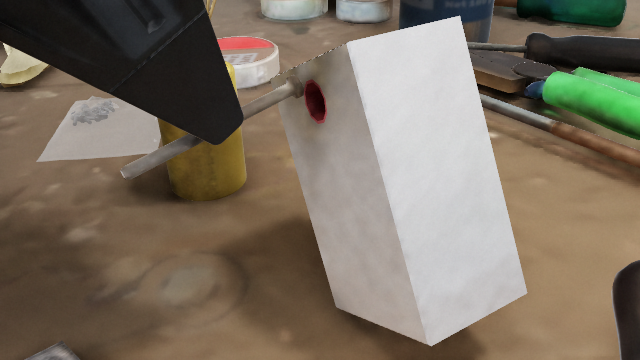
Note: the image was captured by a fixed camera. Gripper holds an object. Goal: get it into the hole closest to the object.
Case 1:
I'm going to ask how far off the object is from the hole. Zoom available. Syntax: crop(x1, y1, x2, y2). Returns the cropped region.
crop(200, 30, 340, 170)
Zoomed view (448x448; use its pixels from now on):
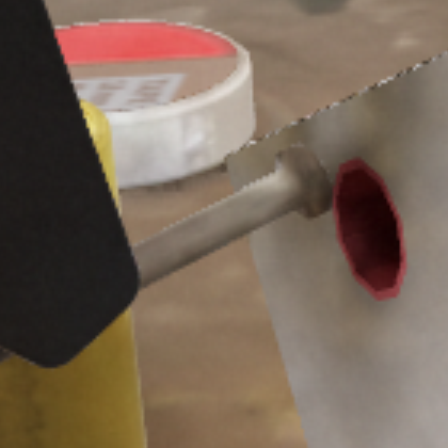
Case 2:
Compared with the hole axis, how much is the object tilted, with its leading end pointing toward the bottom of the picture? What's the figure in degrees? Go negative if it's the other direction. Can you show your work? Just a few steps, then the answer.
Leading end at (318, 174)
10 mm back along its center line: (227, 220)
If it were straight, that would be at (219, 200)
The difference has a component of 22.2 px toward the bottom of the picture
At about 11.52 px/mm, that's 22.2 / 11.52 = 1.9 mm
Its rear end leans asin(1.9 / 10) = 11° that way, so its leading end points toward the top of the picture
Answer: -11
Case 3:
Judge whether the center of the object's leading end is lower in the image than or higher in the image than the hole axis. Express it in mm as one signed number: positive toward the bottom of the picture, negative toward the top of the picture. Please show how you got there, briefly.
Leading end at (318, 174), hole at (368, 230)
Gap along the axis ≈ 3.0 mm
Pushed straight in, it lands at (346, 166)
Its miss has a component of 67.0 px toward the top of the picture
Scale that way ≈ 11.12 px/mm
Offset = 67.0 / 11.12 = 6.0 mm
Answer: -6.0
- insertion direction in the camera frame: [0.85, -0.30, 0.43]
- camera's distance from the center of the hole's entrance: 16.6 cm
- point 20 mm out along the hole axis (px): (169, 286)
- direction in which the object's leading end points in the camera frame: [0.79, -0.48, 0.39]
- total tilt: 11°
